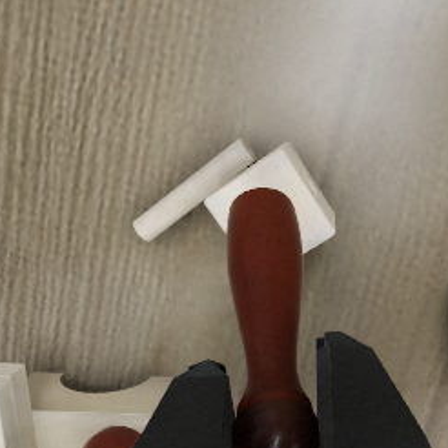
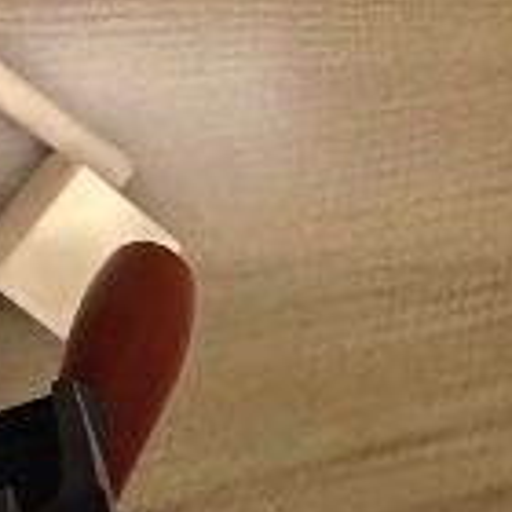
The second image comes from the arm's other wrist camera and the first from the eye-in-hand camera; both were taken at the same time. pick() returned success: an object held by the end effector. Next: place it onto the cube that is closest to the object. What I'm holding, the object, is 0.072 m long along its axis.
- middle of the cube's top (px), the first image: (269, 217)

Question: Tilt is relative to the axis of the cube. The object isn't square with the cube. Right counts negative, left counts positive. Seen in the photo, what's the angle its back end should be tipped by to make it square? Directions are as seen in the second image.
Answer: -30°

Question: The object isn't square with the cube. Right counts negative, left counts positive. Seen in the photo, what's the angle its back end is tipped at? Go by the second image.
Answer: 30°
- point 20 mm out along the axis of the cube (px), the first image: (260, 231)
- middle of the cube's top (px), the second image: (91, 264)
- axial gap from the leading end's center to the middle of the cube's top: 19.4 mm
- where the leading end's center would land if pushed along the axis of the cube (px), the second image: (116, 256)

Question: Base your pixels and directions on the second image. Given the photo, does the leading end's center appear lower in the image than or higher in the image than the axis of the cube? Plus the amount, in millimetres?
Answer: 1.4 mm higher

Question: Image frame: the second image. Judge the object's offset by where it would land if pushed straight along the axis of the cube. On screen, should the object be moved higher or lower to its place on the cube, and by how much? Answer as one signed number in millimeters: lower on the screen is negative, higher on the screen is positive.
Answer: -1.4 mm

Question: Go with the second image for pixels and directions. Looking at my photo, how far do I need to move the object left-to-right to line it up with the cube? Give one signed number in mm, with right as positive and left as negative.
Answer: -5.4 mm
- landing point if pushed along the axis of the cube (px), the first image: (269, 198)
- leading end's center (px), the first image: (261, 210)
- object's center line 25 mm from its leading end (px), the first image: (266, 284)
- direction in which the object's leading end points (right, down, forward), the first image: [-0.07, -0.79, 0.61]
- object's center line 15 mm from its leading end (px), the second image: (131, 331)
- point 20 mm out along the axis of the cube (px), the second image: (121, 291)

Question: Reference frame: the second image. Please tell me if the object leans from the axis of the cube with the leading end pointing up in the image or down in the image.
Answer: up

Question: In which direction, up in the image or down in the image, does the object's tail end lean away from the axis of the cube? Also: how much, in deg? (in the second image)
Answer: 17 deg down
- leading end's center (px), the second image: (148, 281)

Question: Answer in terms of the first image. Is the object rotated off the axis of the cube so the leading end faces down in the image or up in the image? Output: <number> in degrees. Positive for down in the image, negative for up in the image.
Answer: -34

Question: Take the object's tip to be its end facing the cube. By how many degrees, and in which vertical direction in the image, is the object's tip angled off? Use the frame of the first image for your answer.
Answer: 34° up
